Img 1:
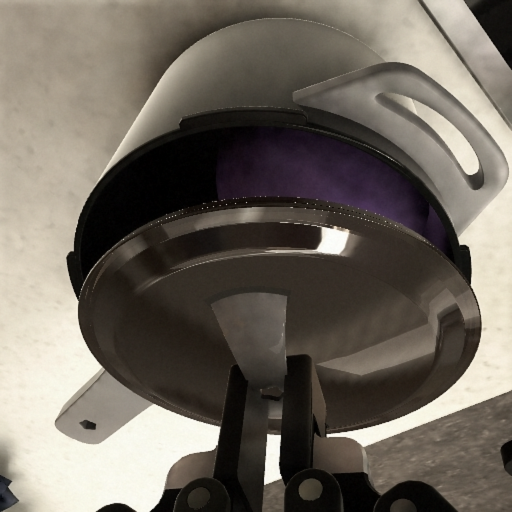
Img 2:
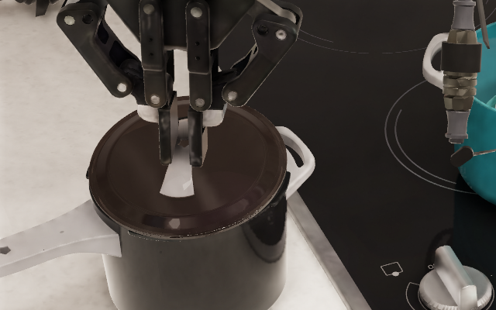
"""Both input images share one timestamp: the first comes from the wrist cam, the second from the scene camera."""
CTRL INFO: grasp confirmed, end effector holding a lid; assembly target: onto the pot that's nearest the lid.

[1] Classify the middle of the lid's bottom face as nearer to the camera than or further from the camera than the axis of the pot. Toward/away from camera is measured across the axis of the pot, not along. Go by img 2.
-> nearer
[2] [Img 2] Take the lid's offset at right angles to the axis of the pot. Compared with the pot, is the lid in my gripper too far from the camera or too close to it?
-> It's too close to the camera.
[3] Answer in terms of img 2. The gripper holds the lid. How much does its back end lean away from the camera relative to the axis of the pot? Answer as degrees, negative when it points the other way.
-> -7
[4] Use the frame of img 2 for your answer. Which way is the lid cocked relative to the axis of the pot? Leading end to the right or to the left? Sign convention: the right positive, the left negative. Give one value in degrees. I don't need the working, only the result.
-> 2
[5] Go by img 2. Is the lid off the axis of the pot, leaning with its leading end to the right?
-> yes
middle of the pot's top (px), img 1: (264, 292)
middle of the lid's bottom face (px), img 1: (276, 332)
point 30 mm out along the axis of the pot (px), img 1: (254, 373)
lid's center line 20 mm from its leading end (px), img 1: (273, 393)
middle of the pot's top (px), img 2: (187, 173)
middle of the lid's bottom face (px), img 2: (188, 170)
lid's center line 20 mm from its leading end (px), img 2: (184, 144)
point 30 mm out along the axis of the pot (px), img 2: (183, 131)
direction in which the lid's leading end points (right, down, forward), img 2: [0.08, 0.72, 0.69]
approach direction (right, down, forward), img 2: [0.06, 0.80, 0.59]
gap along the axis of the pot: 8.9 mm
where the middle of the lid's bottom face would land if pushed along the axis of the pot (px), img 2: (189, 182)
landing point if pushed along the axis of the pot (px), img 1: (278, 310)
